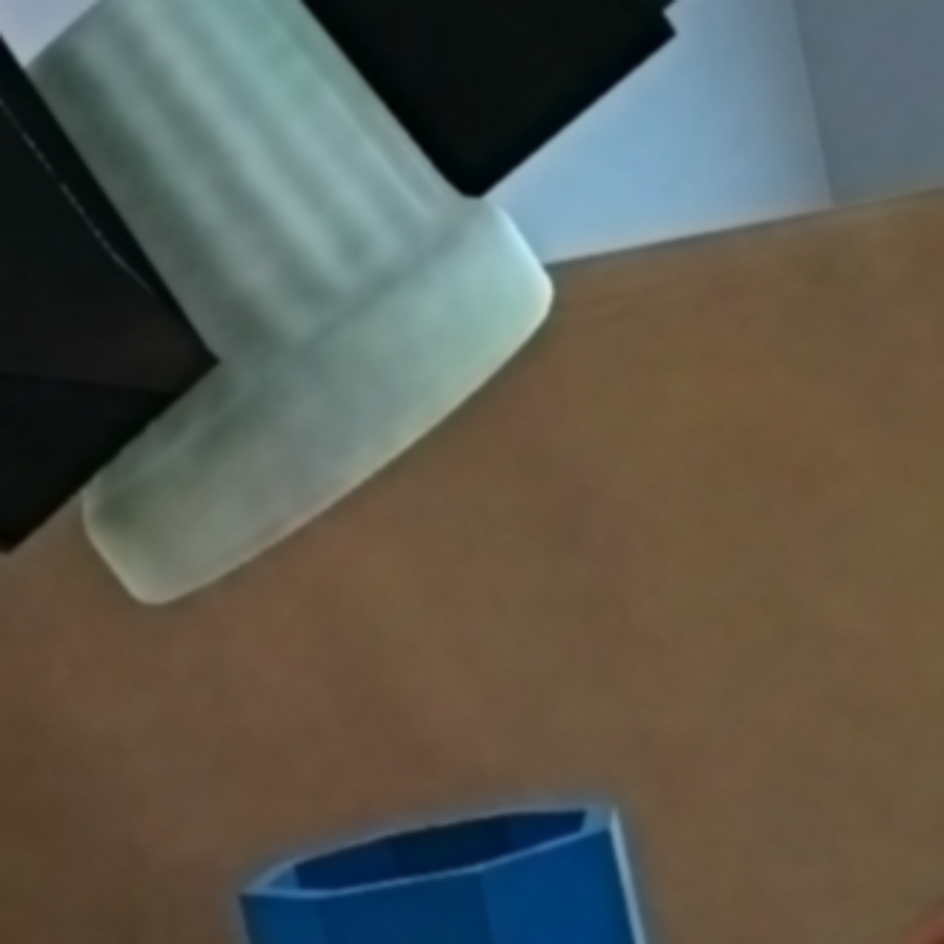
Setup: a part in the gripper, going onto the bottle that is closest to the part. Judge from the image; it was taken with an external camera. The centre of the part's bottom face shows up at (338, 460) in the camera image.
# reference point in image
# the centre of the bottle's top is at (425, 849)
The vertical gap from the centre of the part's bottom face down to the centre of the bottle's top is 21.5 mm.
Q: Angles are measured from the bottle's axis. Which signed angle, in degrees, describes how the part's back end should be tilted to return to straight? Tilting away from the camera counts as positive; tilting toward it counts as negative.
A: +15°

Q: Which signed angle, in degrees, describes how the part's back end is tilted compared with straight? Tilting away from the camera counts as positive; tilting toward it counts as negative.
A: -15°

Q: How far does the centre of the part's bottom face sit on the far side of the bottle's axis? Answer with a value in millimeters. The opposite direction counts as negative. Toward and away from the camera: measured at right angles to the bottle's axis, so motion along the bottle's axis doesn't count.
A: 0.1

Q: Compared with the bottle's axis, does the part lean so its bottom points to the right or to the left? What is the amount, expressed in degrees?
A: Right, 22°

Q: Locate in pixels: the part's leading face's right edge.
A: (558, 296)

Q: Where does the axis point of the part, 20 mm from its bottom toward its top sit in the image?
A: (111, 141)

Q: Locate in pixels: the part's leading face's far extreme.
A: (314, 444)

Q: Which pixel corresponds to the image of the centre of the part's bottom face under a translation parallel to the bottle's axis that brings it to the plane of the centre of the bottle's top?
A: (426, 848)
